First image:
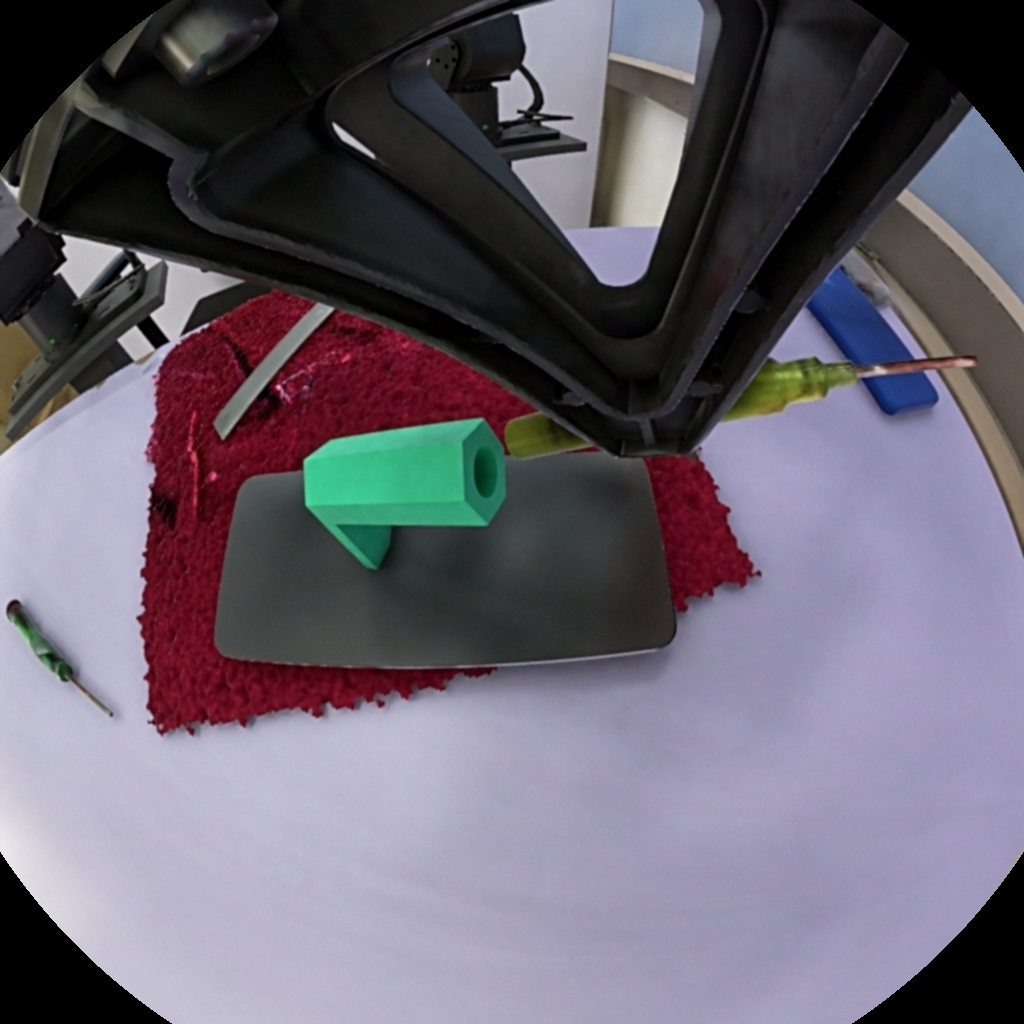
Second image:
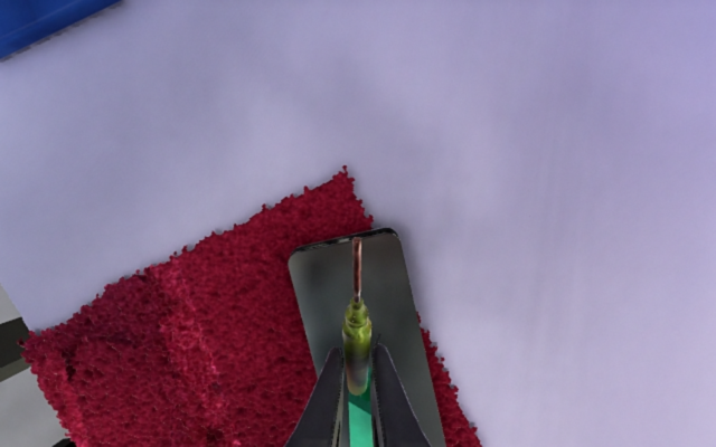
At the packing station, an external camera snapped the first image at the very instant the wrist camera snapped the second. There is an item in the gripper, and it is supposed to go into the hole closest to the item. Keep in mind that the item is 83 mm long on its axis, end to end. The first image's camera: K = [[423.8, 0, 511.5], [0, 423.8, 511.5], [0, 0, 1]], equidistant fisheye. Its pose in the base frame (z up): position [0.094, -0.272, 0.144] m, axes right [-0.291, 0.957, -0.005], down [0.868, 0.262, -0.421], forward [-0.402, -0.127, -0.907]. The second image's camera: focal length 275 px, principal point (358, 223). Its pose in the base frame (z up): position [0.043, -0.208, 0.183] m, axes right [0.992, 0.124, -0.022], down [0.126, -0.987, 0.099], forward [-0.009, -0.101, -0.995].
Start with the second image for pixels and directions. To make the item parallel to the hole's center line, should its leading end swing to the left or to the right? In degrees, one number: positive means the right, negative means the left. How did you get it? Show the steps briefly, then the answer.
Leading end at (357, 385)
50 mm back along its center line: (356, 320)
If it were straight, that would be at (355, 289)
The difference has a component of 1.8 px to the right
At about 3.22 px/mm, that's 1.8 / 3.22 = 0.6 mm
Its back end leans asin(0.6 / 50) = 1° that way, so its leading end points to the left
=> 1
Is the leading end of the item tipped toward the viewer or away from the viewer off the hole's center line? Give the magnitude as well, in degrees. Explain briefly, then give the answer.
If it were straight, the item would be seen about 33° from end-on
It's seen about 19° from end-on
Its back end leans 33 - 19 = 14° toward the viewer, so its leading end points away from the viewer
=> Away, 14°
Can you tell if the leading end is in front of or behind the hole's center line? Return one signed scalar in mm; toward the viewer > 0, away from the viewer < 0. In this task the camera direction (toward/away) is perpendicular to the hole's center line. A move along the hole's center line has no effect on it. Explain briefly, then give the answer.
The second image: leading end at (357, 385), hole at (370, 389)
The first image: leading end at (516, 440), hole at (486, 471)
Let g be the gap along the axis, d the offset away from the second image's camera, and s the offset to the right in the second image
s ≈ -5.4 mm
In the second image it looks 1.3 mm out along the axis: 0.53 g + 0.84 d + 0.03 s = 1.3
In the first image it looks 6.0 mm out along the axis: 0.89 g + 0.38 d - 0.24 s = 6.0
Solving: g = 6.2 mm, d = -2.2 mm
=> 2.2
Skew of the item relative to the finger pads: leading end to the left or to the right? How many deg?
Right, 1°
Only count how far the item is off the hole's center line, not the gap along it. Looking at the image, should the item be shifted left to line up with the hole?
No
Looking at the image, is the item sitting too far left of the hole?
Yes
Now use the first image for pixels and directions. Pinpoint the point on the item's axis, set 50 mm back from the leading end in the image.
(793, 382)
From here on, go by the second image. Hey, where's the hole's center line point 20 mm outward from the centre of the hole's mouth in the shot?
(370, 357)
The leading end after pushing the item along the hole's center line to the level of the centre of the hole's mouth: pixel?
(357, 394)
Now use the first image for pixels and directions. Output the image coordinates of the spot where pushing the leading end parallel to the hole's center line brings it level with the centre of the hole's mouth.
(486, 442)
